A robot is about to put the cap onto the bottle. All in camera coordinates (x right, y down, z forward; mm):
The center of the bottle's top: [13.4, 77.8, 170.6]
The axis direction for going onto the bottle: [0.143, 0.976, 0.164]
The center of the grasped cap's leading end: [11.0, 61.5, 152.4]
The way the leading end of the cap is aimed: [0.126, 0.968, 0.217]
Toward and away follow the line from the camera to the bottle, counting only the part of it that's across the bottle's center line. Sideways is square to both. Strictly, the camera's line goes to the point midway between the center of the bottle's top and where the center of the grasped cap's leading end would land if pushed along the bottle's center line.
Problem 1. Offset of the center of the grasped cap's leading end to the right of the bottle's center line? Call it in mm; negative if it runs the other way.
0.2

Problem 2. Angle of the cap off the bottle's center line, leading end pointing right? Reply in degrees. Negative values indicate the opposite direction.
-1

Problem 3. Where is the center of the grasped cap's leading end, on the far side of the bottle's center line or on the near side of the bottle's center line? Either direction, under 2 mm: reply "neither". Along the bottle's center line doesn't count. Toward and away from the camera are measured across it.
near side

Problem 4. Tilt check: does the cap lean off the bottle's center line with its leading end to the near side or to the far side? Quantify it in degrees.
3 deg to the far side
